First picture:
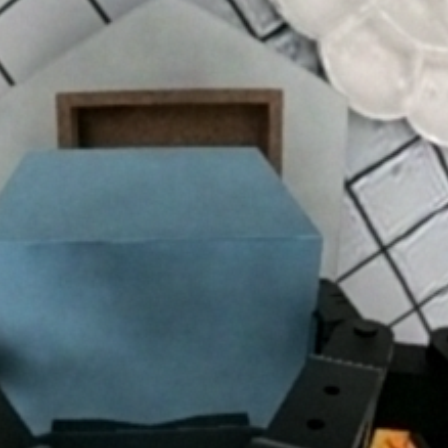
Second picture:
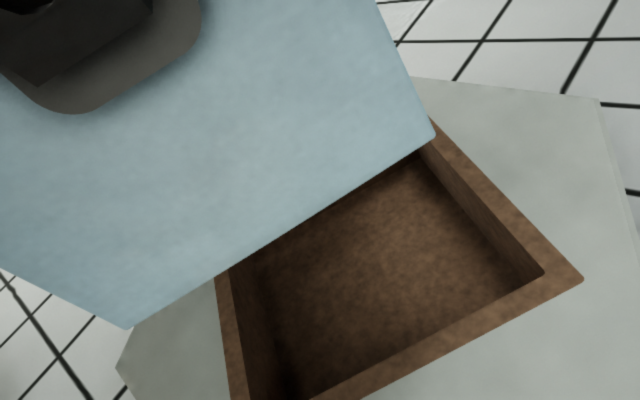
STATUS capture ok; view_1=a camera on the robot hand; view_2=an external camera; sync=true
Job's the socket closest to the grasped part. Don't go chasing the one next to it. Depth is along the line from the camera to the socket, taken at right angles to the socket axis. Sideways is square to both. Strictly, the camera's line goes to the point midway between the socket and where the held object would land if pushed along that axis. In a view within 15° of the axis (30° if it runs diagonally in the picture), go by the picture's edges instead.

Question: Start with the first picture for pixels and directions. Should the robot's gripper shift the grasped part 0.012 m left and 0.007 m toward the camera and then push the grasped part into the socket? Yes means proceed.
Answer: No. That move goes the wrong way. Swing the grasped part's tail end 4 degrees toward the camera, pivoting on its leading end. Shift the grasped part 0.012 m right and 0.007 m toward the camera. Then slide it straight in.
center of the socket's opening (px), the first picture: x=171, y=199
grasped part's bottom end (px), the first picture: x=143, y=253
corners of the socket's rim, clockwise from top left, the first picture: x=69, y=106, x=270, y=102, x=264, y=285, x=80, y=290
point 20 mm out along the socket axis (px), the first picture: x=174, y=215
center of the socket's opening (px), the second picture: x=343, y=239
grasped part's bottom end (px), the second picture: x=246, y=141
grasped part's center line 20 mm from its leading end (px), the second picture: x=192, y=81
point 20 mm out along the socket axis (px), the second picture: x=313, y=195
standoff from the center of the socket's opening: 0.037 m
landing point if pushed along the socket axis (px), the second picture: x=309, y=226
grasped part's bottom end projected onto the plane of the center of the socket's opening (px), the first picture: x=143, y=219
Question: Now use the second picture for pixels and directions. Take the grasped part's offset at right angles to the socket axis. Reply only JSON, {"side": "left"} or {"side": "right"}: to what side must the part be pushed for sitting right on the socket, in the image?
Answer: {"side": "right"}
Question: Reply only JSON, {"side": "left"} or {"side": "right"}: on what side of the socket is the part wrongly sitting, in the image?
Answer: {"side": "left"}
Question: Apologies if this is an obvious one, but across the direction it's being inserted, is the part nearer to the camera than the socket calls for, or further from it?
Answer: further
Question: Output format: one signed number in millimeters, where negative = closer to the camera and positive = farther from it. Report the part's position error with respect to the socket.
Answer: 12
